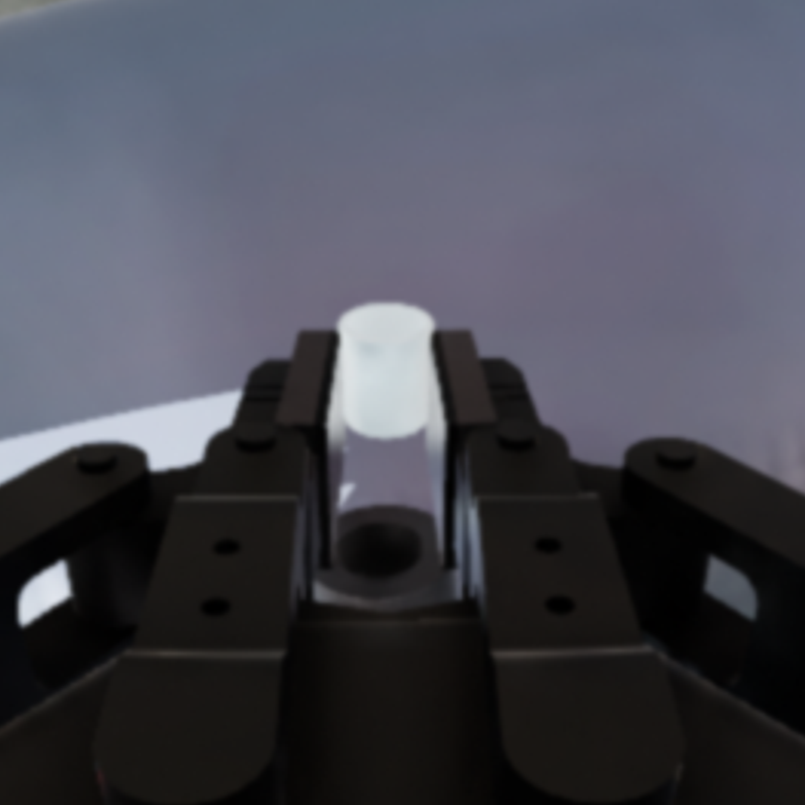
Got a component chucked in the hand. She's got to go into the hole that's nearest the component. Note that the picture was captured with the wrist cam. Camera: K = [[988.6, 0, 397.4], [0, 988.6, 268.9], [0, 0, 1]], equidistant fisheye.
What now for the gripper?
Tilt the component's rear end 3.7° left, pivoting on its leading end. Move the component 3 mm left and 3 mm toward the camera. Then slide it straight in.
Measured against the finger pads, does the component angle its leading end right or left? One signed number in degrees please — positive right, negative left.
0.0
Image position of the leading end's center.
[386, 418]
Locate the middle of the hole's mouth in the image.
[379, 549]
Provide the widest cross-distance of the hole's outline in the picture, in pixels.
89 px
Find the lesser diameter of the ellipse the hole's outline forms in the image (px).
55 px
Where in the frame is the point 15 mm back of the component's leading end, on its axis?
[386, 336]
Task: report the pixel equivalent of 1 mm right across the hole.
5.8
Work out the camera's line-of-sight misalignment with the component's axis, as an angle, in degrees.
59.5°
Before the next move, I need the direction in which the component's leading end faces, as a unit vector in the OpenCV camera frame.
[0.00, 0.93, 0.37]
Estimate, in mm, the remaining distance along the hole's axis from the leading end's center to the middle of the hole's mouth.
24 mm
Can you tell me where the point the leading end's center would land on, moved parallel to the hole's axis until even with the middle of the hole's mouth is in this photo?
[396, 535]
